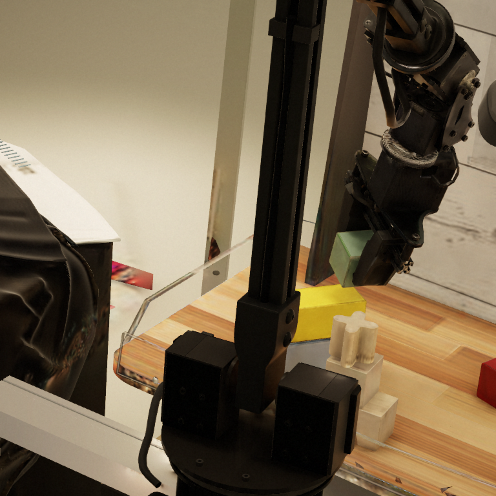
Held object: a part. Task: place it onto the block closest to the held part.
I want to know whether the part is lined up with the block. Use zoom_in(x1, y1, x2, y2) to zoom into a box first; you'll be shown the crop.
zoom_in(230, 200, 490, 460)
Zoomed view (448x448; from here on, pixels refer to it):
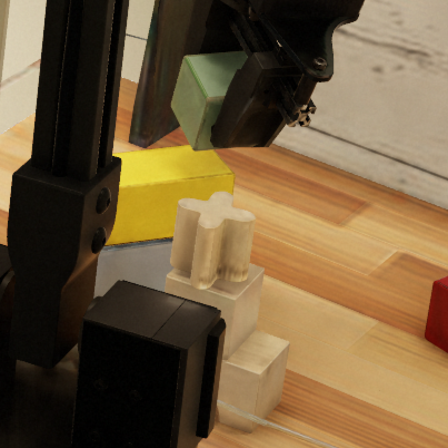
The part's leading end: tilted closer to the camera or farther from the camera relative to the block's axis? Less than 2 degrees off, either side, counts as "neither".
farther
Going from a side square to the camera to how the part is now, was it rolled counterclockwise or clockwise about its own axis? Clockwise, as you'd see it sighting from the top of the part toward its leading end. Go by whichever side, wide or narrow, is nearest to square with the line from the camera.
counterclockwise
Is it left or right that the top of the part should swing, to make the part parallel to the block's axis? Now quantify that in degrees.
left, 6 degrees
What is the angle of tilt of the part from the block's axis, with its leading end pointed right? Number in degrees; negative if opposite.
-6
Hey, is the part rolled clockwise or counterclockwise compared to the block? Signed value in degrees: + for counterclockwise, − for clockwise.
-2
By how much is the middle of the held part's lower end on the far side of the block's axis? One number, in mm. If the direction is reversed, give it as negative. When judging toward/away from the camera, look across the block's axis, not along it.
-0.2
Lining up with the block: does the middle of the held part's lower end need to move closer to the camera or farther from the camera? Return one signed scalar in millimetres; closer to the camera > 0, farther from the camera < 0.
-0.2
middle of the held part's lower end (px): [213, 126]
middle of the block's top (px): [157, 164]
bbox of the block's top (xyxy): [78, 140, 237, 189]
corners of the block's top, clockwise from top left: [78, 156], [207, 140], [237, 173], [105, 189]
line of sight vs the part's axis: 50 degrees
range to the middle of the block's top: 127.3 cm
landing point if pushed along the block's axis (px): [207, 171]
